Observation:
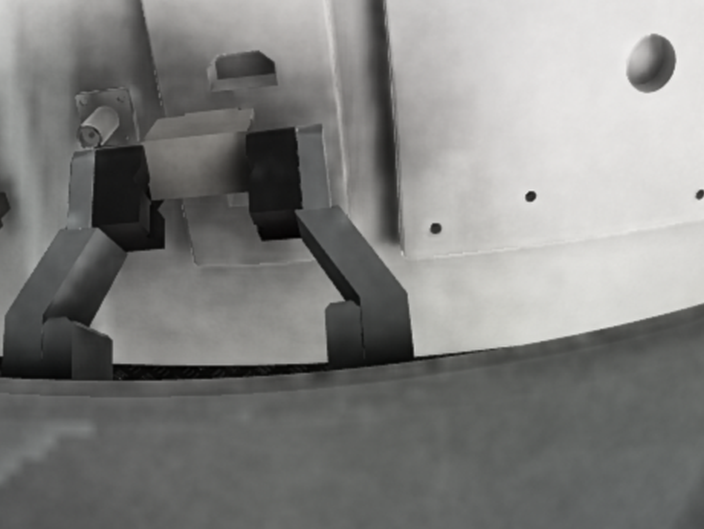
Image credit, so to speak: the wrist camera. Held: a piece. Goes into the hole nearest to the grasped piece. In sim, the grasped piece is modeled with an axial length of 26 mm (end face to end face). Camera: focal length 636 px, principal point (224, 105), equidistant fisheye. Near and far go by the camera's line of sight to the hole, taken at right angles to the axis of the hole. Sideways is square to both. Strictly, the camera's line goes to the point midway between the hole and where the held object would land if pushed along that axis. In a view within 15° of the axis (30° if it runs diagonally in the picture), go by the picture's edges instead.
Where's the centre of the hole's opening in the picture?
(241, 71)

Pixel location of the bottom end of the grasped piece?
(214, 127)

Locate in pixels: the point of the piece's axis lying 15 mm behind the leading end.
(206, 148)

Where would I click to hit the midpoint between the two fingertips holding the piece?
(201, 143)

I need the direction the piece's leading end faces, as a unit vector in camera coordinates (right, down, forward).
[0.11, -0.26, 0.96]

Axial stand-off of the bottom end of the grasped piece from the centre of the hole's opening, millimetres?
31 mm

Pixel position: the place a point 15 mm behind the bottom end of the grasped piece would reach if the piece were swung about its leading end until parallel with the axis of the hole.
(202, 154)

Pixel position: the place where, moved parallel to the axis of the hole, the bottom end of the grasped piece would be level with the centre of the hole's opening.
(234, 85)

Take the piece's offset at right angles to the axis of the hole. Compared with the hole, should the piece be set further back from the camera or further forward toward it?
Further forward

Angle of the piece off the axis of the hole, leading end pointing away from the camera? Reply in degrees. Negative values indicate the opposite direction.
+6
